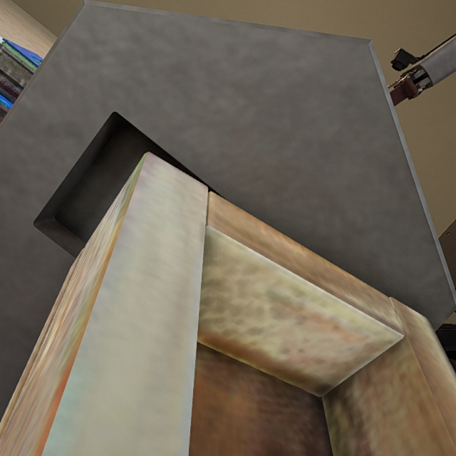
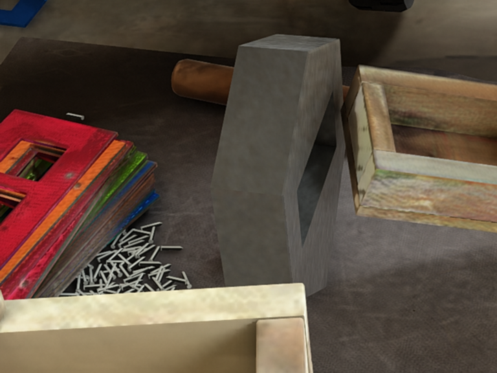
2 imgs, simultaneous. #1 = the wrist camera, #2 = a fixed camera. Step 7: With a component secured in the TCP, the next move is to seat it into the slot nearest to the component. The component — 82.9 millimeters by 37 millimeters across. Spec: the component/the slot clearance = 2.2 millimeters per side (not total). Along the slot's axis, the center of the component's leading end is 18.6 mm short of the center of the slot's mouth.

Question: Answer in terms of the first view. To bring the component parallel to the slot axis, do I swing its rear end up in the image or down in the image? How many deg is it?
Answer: up, 26°
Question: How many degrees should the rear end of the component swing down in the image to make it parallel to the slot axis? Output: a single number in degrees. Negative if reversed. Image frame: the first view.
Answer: -26
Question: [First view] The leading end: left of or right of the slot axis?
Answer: right
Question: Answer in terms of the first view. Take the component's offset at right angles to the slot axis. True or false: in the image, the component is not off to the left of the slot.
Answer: True
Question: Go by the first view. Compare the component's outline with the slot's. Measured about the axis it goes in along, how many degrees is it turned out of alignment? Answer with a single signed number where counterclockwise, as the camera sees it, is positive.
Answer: +3 degrees
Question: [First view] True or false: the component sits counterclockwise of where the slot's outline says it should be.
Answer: True.
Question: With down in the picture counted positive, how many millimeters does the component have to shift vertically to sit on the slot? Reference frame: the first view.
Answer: -3 mm
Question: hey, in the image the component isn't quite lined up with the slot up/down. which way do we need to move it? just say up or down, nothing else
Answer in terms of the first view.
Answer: up
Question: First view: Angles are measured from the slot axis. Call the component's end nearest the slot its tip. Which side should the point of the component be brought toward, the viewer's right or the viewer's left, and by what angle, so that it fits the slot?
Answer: The viewer's right, 3°
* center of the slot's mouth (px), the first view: [192, 263]
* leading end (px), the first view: [258, 293]
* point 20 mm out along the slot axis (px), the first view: [180, 282]
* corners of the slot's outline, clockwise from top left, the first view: [113, 109], [354, 302], [263, 403], [31, 224]
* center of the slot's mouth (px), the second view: [317, 167]
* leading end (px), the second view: [356, 138]
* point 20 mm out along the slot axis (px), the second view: [353, 171]
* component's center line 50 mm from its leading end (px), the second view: [442, 149]
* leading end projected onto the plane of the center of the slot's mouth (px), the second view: [323, 134]
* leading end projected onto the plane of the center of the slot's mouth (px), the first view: [257, 274]
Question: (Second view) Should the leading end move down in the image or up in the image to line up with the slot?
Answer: down
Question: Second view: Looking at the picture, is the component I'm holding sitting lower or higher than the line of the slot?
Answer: higher
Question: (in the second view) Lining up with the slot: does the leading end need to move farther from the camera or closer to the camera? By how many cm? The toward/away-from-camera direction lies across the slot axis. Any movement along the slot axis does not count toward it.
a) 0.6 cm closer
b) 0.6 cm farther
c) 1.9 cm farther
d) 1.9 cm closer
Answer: a
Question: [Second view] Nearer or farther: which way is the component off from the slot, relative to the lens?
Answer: Farther
